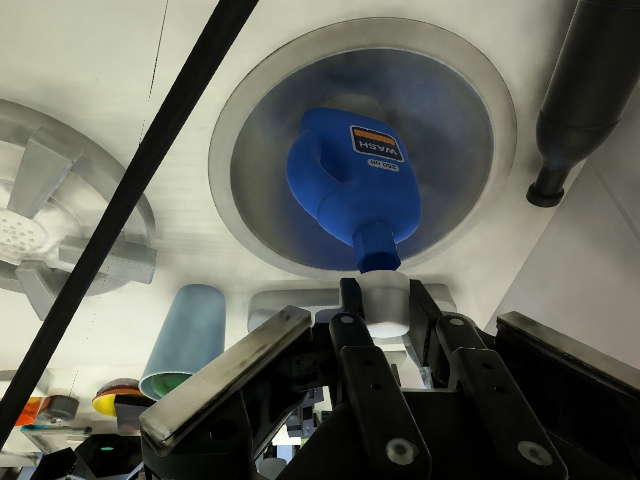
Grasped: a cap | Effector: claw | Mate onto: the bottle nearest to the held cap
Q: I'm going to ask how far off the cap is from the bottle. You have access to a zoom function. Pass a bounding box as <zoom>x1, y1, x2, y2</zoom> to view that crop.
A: <zoom>290, 230, 420, 360</zoom>
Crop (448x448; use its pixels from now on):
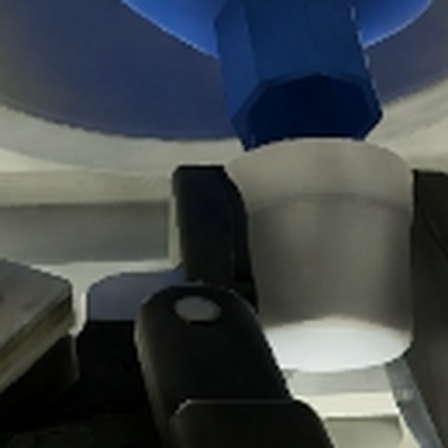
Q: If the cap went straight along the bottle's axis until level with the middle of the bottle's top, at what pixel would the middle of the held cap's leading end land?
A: (309, 156)
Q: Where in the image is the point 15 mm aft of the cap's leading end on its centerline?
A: (321, 287)
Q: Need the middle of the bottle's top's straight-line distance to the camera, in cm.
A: 16.7 cm
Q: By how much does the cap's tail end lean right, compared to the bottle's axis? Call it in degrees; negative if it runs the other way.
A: -9
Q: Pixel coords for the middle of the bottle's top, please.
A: (307, 119)
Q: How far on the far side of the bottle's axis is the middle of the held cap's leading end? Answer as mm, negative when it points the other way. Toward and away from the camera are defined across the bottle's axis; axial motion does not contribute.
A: 8
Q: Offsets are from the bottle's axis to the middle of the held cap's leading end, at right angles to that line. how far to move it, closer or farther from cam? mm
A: closer, 8 mm
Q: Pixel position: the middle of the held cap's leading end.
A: (314, 178)
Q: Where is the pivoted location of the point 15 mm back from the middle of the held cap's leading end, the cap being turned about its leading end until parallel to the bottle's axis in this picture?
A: (335, 272)
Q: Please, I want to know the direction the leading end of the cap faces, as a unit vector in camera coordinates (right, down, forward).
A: [0.03, -0.86, 0.51]
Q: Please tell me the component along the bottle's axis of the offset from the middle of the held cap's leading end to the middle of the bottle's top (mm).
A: 4
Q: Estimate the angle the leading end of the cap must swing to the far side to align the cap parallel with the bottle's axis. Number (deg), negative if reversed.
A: 13
